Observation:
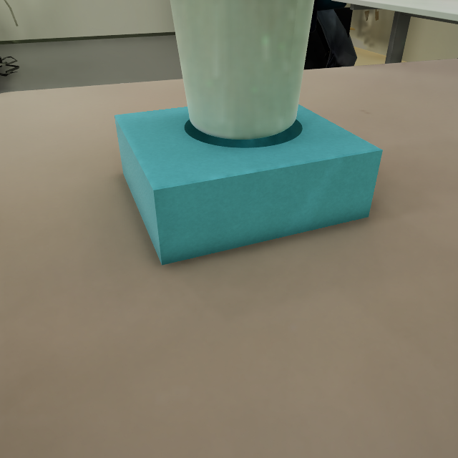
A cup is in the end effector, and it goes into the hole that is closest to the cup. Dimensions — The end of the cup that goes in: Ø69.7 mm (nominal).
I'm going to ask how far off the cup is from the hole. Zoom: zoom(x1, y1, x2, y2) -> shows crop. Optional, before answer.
zoom(120, 0, 330, 210)
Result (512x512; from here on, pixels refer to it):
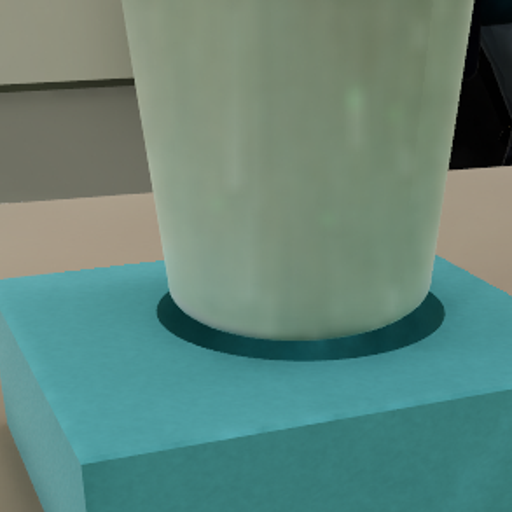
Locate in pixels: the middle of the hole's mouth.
(300, 306)
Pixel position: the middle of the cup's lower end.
(299, 287)
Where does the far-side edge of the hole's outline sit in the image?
(300, 263)
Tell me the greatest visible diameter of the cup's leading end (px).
257 px
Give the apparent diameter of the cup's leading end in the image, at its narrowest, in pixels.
103 px
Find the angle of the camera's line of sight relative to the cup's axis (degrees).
67.2°
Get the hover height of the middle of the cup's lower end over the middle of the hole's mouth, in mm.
5 mm
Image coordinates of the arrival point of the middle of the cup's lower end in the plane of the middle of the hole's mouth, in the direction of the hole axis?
(298, 305)
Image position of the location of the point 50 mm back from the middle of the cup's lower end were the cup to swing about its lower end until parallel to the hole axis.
(303, 68)
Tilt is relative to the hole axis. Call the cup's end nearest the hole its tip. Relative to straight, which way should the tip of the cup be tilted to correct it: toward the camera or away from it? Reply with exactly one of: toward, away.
toward
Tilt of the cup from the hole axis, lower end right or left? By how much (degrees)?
right, 1.3°
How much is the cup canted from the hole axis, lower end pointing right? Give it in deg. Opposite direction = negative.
+1.3
